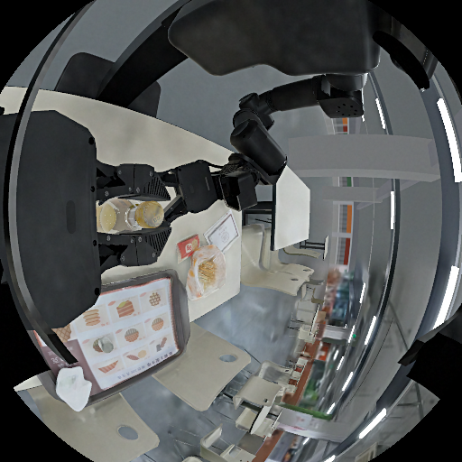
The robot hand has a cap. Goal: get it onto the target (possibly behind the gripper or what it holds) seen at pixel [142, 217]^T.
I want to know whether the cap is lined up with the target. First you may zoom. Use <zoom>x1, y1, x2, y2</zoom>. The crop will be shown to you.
<zoom>80, 160, 180, 260</zoom>
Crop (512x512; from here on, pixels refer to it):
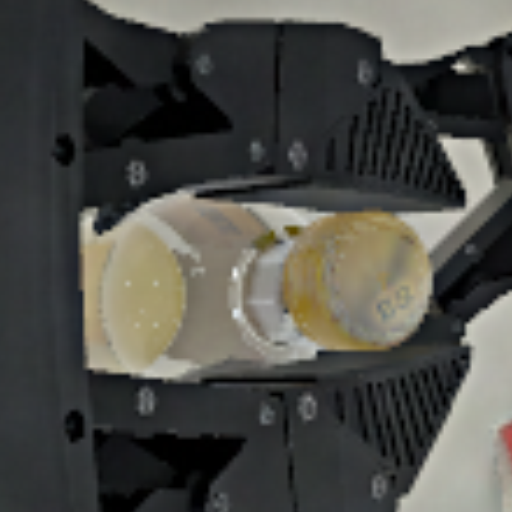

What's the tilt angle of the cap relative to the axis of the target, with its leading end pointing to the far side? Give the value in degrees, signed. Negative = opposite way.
-2

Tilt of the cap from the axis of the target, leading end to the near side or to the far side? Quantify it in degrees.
Near side, 2°

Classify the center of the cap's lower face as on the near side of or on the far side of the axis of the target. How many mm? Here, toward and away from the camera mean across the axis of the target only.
Far side, 5 mm

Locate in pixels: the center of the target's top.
(320, 292)

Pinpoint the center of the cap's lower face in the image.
(339, 282)

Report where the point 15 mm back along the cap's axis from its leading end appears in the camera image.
(376, 280)

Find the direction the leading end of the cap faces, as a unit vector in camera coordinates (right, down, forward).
[-0.85, -0.04, 0.52]

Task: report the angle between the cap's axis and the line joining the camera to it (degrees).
33°

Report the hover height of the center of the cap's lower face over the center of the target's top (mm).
1 mm

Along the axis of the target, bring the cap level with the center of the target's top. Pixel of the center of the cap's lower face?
(337, 282)

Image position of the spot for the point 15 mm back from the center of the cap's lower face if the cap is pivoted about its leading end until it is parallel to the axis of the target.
(374, 280)

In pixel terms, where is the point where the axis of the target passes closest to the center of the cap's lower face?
(322, 292)
